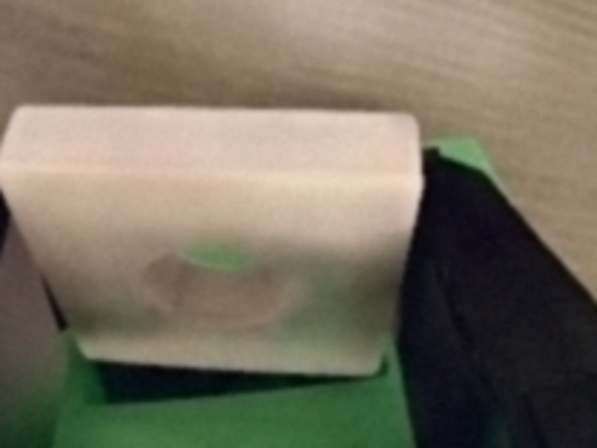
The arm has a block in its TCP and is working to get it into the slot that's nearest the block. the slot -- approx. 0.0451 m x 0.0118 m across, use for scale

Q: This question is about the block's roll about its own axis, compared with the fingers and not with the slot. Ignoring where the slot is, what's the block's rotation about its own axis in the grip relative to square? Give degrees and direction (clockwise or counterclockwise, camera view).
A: 10° clockwise
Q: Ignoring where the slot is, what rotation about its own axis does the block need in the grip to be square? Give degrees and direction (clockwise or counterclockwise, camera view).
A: 10° counterclockwise
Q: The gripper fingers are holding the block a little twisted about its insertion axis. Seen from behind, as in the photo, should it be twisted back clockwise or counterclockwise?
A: Counterclockwise
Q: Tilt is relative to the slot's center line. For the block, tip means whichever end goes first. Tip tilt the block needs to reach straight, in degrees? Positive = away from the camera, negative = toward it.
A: -16°
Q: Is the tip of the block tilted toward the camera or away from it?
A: away
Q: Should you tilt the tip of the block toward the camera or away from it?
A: toward
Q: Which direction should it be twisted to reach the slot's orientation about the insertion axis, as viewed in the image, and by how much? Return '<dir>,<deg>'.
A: counterclockwise,10
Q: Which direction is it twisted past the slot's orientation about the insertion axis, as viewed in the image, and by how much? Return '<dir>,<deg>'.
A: clockwise,10
